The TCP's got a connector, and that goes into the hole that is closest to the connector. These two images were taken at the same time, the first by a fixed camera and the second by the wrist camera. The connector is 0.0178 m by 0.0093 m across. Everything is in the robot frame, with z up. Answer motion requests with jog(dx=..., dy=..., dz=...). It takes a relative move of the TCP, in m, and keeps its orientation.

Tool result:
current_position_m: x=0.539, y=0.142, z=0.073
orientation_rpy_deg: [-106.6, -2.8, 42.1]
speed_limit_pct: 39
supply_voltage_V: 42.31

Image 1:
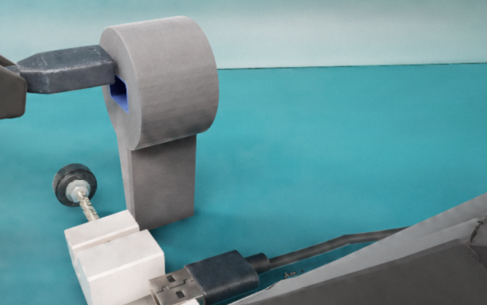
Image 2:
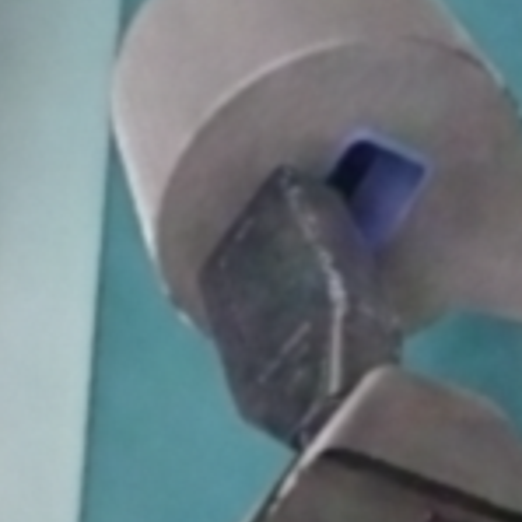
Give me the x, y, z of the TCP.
x=0.539, y=0.142, z=0.073
